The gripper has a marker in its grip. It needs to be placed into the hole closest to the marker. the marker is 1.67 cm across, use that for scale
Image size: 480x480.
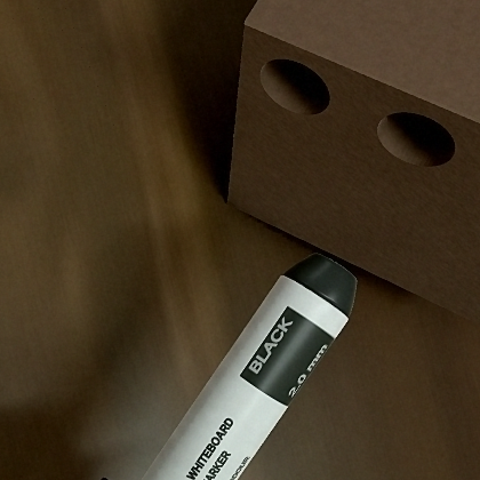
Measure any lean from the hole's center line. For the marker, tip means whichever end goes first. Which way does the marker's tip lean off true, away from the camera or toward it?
Toward
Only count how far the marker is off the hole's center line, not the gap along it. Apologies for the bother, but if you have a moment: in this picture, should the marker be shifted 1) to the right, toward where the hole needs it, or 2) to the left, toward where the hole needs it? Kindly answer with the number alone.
1
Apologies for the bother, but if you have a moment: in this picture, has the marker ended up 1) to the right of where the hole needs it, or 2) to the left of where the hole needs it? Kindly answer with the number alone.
2
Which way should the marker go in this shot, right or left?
It should go right.
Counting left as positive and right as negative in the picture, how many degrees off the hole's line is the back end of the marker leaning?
7°
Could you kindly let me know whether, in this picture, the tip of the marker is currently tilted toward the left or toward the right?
The tip is tilted toward the right.
